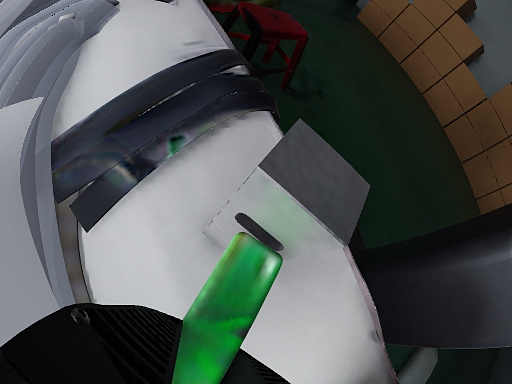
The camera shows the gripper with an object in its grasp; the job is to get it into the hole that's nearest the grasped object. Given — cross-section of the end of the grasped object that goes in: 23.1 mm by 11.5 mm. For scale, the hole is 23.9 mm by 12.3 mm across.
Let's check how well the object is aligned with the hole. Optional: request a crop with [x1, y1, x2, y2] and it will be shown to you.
[100, 104, 380, 384]
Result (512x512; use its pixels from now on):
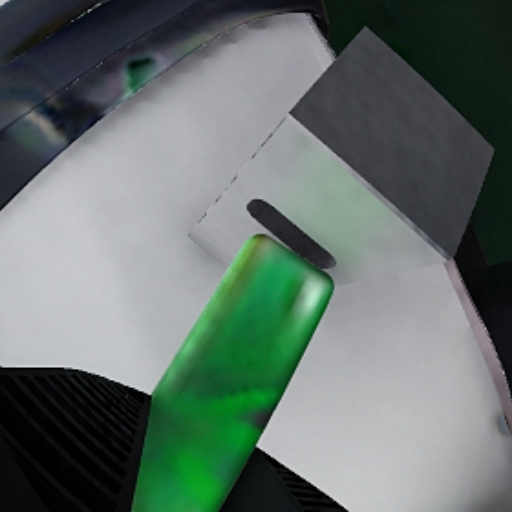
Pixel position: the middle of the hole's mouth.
(290, 235)
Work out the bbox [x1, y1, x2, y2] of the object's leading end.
[253, 229, 336, 282]
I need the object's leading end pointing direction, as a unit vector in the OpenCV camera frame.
[0.45, -0.69, 0.56]
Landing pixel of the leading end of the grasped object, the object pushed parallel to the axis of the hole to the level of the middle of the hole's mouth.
(299, 249)
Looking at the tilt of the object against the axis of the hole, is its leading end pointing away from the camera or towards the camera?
away
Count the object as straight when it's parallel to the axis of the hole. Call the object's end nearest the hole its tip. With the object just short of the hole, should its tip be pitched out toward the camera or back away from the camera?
Out toward the camera
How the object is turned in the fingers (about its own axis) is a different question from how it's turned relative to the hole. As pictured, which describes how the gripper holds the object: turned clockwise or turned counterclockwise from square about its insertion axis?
It's held turned counterclockwise from square.
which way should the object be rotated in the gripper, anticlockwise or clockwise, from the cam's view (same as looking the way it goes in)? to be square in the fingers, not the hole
clockwise
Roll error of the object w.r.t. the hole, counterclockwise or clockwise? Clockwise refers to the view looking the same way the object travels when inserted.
counterclockwise
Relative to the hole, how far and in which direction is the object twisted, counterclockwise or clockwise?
It's twisted 6.2° counterclockwise.
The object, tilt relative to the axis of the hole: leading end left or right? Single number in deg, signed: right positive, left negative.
-5.1
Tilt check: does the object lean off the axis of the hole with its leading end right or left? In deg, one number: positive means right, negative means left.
-5.1
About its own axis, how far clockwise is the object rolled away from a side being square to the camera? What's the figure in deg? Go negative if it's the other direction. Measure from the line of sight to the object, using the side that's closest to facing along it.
9.5
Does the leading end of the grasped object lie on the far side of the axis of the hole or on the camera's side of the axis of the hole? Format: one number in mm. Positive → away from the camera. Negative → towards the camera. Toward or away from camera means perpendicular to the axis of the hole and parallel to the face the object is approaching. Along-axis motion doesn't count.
4.1
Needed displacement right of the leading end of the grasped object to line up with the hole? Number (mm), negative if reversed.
-3.4
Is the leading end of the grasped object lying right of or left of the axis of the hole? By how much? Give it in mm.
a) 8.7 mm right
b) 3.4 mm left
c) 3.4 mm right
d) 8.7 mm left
c
